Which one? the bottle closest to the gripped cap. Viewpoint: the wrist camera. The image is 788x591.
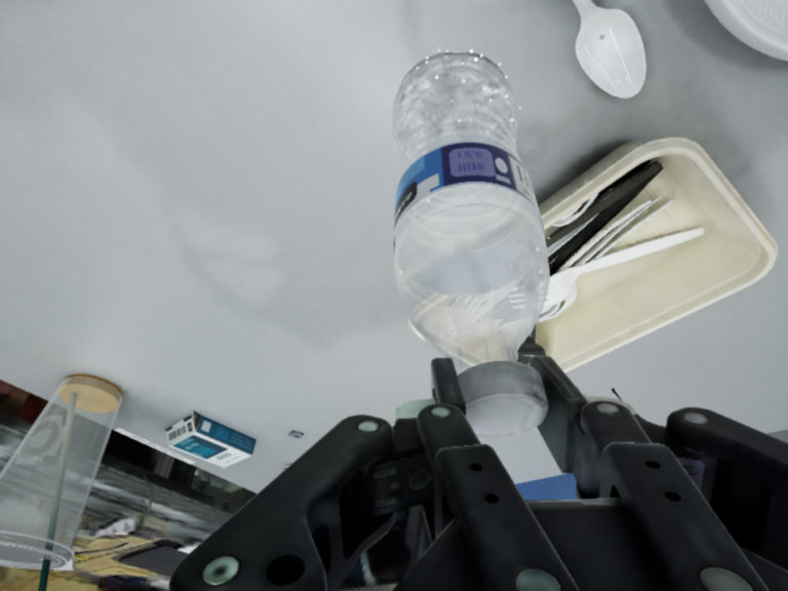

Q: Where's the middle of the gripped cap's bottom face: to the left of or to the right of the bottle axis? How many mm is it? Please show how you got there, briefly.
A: Leading end at (495, 384), bottle at (483, 380)
Gap along the axis ≈ 1.7 mm
Pushed straight on, it lands at (494, 379)
Its miss has a component of 11.2 px to the right
Scale that way ≈ 3.08 px/mm
Offset = 11.2 / 3.08 = 3.6 mm
Final answer: 3.6 mm right
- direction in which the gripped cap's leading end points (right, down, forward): [-0.02, -0.75, 0.66]
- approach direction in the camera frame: [0.02, -0.74, 0.67]
